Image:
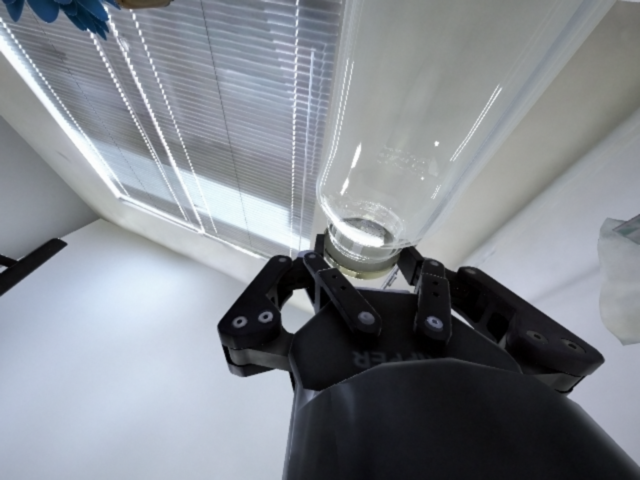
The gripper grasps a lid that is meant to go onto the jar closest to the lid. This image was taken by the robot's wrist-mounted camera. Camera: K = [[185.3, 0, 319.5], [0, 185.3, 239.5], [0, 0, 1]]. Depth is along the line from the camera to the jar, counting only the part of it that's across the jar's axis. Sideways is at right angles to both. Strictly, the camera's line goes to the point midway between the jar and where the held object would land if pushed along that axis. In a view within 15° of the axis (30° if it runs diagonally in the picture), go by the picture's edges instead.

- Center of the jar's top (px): (362, 235)
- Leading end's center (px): (361, 241)
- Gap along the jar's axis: 6.1 mm
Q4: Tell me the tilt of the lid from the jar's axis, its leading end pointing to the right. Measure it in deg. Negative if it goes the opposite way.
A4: -4
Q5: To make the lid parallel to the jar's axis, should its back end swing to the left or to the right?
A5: Left
